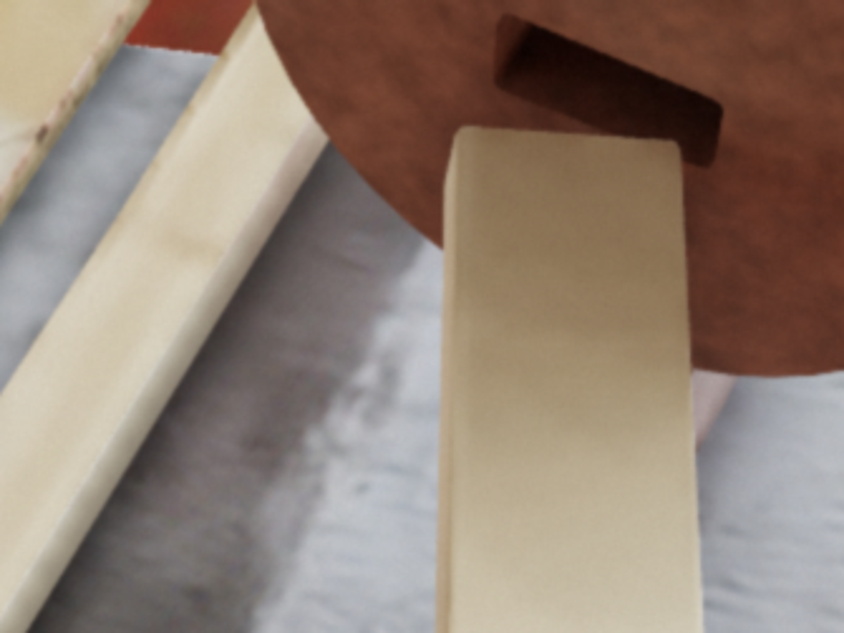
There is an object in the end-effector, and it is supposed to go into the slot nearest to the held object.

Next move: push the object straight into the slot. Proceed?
Not yet. Tilt the object's back end 24° left and 12° away from the camera, pivoting on its leading end. Turn it 6° counterclockwise, as seen from its back end. Then guide it straight in.

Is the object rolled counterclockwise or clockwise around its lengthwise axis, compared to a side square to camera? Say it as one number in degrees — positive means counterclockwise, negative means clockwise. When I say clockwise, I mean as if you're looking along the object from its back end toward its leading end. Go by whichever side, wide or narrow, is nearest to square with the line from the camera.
-10
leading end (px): x=561, y=156
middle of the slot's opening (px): x=605, y=94
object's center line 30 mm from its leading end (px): x=568, y=499
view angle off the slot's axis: 54°
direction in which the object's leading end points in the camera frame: [-0.01, -0.90, 0.44]
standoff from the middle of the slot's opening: 6.7 mm
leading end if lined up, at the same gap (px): x=565, y=161
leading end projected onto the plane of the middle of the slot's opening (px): x=601, y=89
